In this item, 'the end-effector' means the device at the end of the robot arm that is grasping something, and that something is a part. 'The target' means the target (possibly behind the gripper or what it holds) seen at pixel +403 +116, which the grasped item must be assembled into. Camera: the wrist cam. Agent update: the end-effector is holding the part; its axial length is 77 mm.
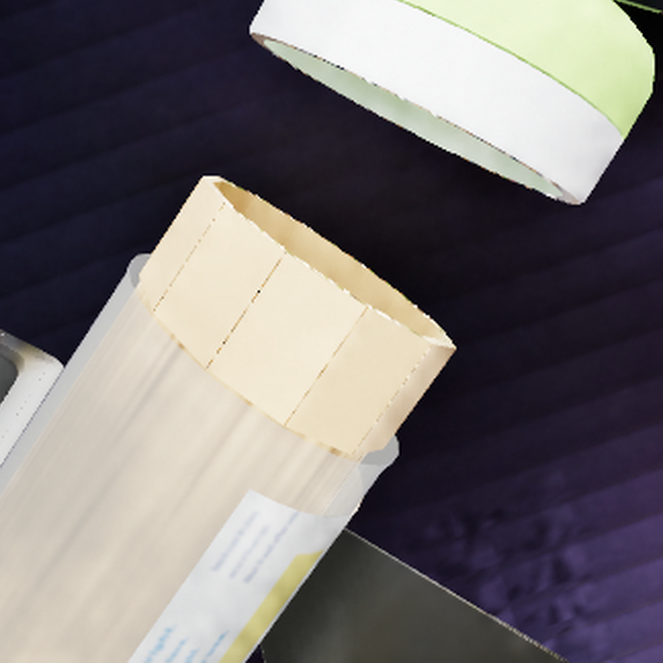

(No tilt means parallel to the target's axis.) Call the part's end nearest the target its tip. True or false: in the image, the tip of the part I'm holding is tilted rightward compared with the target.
True
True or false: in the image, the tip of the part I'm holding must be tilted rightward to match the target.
False
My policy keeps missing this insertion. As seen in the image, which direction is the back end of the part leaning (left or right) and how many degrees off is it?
Left, 4 degrees
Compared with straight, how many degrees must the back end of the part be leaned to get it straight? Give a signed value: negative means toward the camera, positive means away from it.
+3°
